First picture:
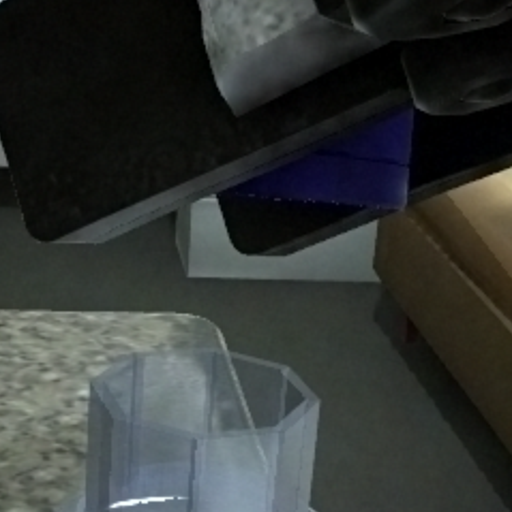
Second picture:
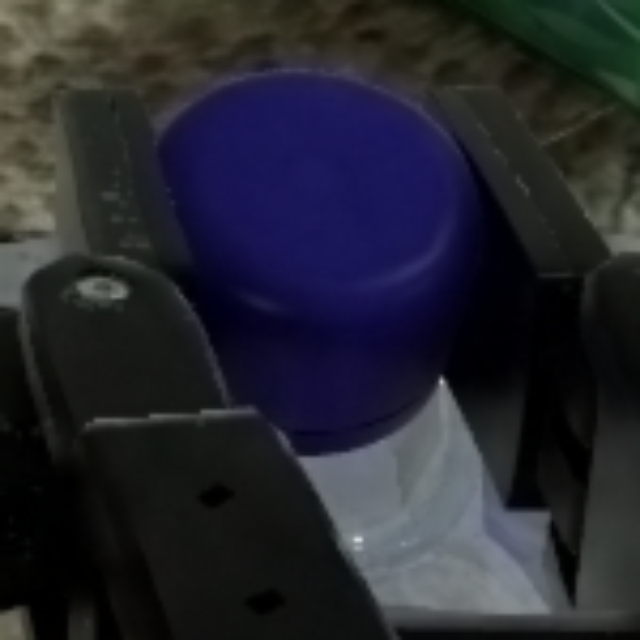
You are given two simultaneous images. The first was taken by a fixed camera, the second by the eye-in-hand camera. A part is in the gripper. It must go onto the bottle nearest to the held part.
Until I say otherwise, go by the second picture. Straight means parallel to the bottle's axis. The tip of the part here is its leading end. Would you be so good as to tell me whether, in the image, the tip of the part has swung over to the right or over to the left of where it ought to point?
It has swung 15° over to the left.

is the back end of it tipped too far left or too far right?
right

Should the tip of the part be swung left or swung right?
It should be swung right.

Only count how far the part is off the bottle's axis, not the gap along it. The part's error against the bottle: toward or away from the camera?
Toward

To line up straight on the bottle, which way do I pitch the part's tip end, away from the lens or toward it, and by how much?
Away from the lens, 8°

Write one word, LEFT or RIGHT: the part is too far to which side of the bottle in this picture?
LEFT

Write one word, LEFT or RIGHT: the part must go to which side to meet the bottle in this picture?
RIGHT

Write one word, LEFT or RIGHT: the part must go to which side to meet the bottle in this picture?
RIGHT
